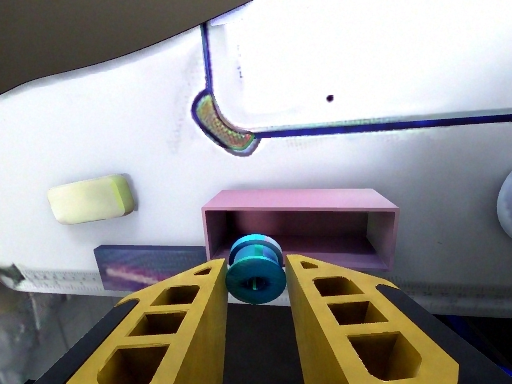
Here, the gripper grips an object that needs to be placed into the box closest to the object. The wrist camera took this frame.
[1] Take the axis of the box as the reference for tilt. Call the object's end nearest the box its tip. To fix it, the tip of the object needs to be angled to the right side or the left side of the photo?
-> It needs to be angled to the right side.

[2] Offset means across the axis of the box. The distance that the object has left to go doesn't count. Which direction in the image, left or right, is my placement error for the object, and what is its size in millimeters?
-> Left, 16.4 mm

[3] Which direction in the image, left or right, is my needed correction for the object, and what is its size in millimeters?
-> Right, 16.4 mm

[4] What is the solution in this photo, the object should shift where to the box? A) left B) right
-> B

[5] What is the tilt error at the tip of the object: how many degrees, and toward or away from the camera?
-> 8° toward the camera

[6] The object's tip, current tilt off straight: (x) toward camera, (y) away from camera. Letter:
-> x

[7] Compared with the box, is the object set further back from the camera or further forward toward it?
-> Further back

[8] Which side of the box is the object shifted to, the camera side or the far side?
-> The far side, 4.2 mm.
